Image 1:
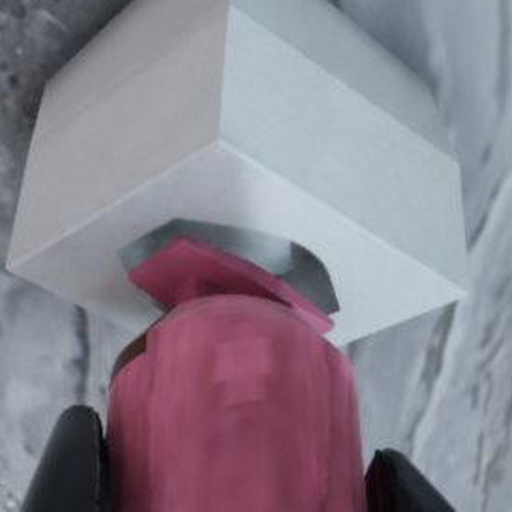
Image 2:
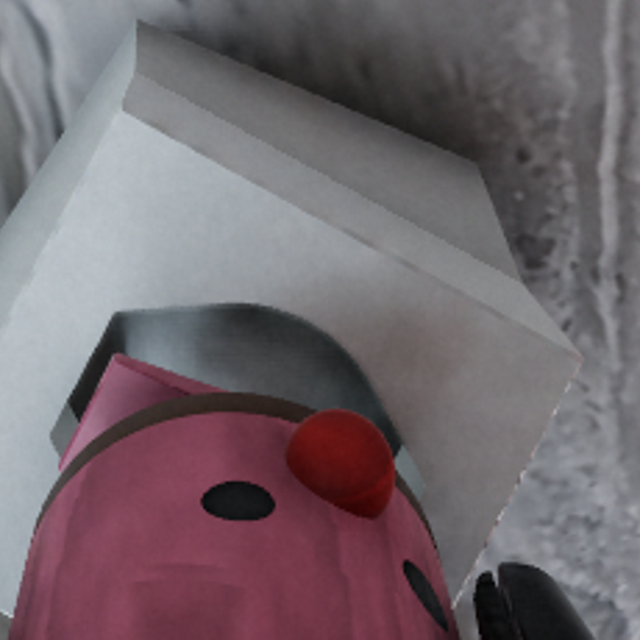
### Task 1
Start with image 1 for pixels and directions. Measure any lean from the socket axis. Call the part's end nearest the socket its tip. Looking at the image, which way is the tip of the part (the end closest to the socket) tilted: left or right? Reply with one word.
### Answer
left
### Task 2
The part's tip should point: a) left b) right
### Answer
b
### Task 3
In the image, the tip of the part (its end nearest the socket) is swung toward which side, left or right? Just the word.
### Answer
left
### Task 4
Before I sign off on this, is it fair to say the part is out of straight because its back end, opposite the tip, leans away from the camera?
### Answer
No
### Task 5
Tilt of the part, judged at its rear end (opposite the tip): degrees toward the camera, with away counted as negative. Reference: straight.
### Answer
7.4°
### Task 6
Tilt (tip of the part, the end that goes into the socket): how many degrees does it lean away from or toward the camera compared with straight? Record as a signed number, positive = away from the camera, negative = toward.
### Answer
7.4°
